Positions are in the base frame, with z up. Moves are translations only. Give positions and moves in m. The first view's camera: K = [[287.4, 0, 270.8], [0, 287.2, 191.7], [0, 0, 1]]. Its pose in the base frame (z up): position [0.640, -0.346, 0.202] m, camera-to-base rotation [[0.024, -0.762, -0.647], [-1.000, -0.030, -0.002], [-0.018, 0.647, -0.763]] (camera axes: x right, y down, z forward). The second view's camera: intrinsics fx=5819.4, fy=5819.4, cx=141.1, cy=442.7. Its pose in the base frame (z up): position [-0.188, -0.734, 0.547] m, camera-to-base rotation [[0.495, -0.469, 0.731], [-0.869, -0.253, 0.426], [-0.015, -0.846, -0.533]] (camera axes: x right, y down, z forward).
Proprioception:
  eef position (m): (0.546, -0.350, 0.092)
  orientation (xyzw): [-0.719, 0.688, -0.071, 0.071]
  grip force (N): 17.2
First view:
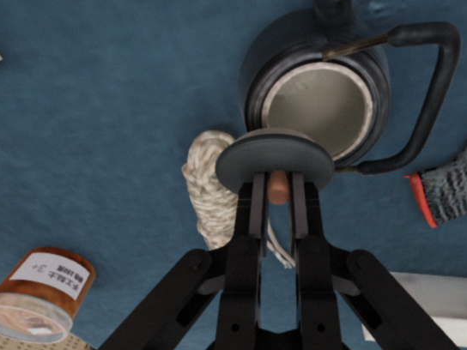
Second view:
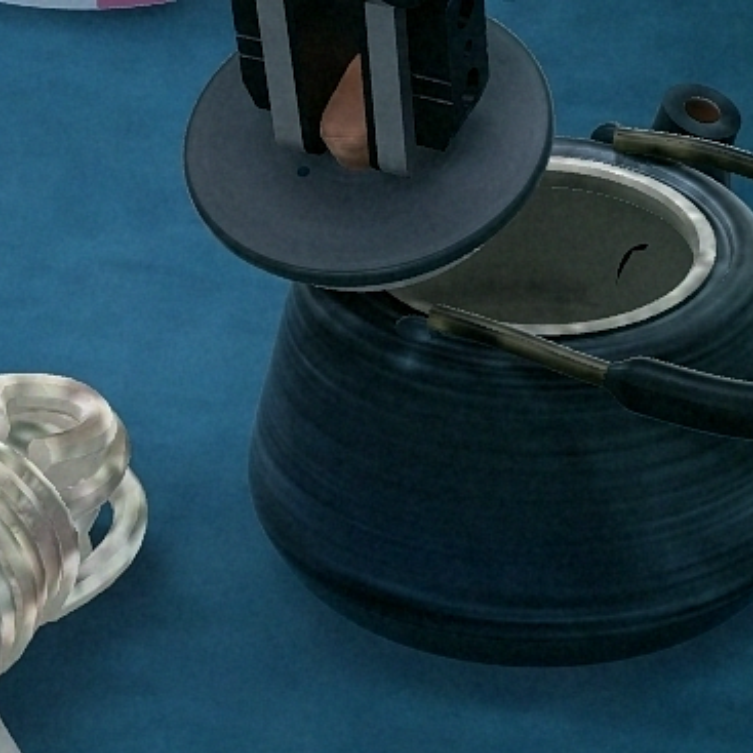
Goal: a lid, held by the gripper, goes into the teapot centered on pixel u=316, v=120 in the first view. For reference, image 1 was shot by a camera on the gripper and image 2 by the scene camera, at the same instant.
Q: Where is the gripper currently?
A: (0.546, -0.350, 0.092)
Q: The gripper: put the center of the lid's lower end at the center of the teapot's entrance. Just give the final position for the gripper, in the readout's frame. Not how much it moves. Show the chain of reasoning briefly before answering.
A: Now at (0.546, -0.350, 0.092)
Move by (0.015, -0.022, -0.014)
x: 0.546 + 0.015 = 0.561
y: -0.350 - 0.022 = -0.372
z: 0.092 - 0.014 = 0.078
Final answer: (0.561, -0.372, 0.078)
